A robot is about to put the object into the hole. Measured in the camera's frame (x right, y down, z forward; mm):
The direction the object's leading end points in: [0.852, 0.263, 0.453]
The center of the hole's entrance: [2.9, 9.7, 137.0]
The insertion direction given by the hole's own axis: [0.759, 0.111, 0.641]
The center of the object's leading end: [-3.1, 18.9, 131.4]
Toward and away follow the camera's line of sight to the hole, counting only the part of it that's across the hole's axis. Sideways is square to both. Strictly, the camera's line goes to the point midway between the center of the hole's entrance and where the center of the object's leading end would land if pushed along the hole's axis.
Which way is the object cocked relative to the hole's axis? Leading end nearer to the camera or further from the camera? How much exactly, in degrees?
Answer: Nearer, 12°

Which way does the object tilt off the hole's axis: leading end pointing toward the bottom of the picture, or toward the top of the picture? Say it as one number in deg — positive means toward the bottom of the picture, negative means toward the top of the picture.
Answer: 10

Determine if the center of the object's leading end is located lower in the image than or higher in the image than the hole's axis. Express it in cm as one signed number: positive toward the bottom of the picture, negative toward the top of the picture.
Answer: 1.01
